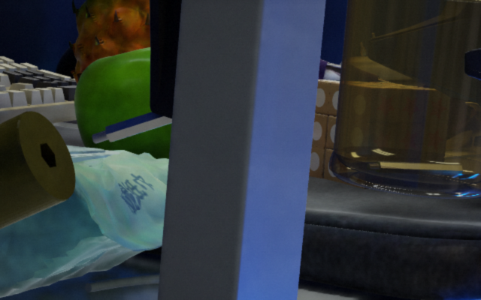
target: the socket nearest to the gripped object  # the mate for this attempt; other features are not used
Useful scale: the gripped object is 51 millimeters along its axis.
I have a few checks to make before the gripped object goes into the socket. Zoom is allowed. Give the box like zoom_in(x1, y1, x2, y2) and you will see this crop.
zoom_in(0, 40, 190, 230)
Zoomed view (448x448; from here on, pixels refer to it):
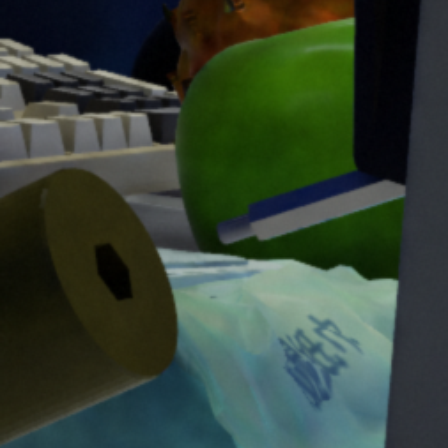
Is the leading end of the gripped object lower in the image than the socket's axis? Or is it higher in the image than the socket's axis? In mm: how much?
Lower, 1.3 mm
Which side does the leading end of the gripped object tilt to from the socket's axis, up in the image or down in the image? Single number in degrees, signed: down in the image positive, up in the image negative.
-6
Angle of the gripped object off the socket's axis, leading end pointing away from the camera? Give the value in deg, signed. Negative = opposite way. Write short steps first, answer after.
If it were straight, the gripped object would be seen about 66° from end-on
It's seen about 70° from end-on
Its rear end leans 70 - 66 = 4° farther from the camera, so its leading end points closer to the camera
So: -4
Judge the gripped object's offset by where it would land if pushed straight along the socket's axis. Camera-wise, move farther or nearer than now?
Nearer
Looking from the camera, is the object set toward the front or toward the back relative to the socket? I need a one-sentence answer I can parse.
It is set toward the back.
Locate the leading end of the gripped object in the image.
(220, 233)
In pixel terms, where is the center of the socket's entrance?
(113, 271)
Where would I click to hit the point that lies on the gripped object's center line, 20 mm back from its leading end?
(365, 187)
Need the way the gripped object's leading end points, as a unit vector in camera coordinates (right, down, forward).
[-0.93, 0.29, 0.22]
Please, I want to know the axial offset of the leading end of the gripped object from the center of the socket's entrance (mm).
14.3 mm
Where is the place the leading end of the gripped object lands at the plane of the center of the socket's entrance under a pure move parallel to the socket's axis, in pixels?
(127, 276)
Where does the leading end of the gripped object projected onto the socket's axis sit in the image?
(207, 228)
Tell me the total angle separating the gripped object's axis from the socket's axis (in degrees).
7 degrees
